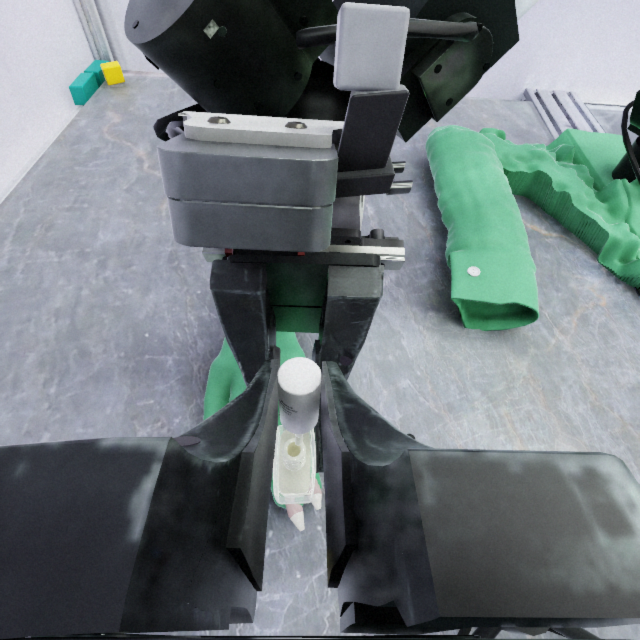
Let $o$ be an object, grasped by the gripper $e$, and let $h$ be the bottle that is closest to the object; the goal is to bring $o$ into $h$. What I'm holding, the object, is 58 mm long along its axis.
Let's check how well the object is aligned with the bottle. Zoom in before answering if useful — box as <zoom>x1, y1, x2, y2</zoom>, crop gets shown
<zoom>250, 390, 350, 490</zoom>
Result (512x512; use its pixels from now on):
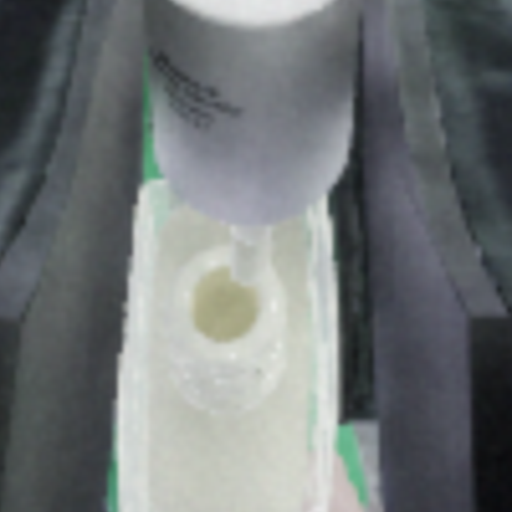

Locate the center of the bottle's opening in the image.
(225, 302)

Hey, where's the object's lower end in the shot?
(250, 273)

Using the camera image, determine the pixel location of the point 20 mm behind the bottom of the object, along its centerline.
(251, 173)

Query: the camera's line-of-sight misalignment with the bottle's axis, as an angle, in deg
17.8

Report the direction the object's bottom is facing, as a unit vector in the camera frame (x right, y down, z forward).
[-0.04, 0.65, 0.76]

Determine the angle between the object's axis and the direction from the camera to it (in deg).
22.8

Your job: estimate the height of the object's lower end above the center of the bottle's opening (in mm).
7.9

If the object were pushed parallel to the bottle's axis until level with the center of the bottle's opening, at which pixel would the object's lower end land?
(250, 301)

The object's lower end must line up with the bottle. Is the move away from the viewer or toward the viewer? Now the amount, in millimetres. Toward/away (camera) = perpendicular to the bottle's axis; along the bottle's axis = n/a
0.0 mm

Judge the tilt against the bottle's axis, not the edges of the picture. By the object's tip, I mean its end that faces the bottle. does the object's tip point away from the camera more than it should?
no
